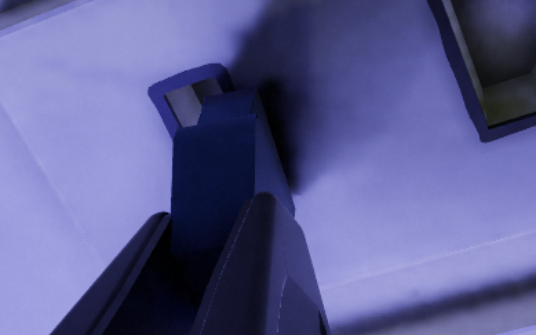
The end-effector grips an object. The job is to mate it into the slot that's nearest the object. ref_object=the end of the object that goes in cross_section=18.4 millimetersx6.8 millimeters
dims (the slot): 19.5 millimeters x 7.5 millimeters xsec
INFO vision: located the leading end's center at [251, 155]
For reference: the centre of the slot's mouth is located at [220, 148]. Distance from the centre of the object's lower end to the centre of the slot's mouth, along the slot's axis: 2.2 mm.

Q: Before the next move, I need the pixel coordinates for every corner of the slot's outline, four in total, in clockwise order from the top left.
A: [161, 93], [215, 74], [276, 200], [225, 215]

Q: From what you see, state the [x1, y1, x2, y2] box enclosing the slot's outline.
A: [161, 74, 276, 215]

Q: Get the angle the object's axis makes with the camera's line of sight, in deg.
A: 32.7°

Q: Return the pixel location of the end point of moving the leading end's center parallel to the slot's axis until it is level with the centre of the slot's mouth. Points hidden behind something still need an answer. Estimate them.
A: [253, 146]

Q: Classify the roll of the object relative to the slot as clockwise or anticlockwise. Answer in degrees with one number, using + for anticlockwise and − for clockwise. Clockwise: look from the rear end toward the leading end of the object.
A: -7.9

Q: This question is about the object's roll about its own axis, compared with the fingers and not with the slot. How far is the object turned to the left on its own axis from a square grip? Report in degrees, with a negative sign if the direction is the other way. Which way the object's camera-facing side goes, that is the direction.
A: -1.3

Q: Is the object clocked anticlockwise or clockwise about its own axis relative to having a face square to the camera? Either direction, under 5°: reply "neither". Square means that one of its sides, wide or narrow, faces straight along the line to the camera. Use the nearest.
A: anticlockwise

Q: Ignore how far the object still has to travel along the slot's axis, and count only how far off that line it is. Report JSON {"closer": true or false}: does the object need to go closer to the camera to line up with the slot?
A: {"closer": false}

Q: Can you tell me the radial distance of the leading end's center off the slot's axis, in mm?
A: 4.3 mm
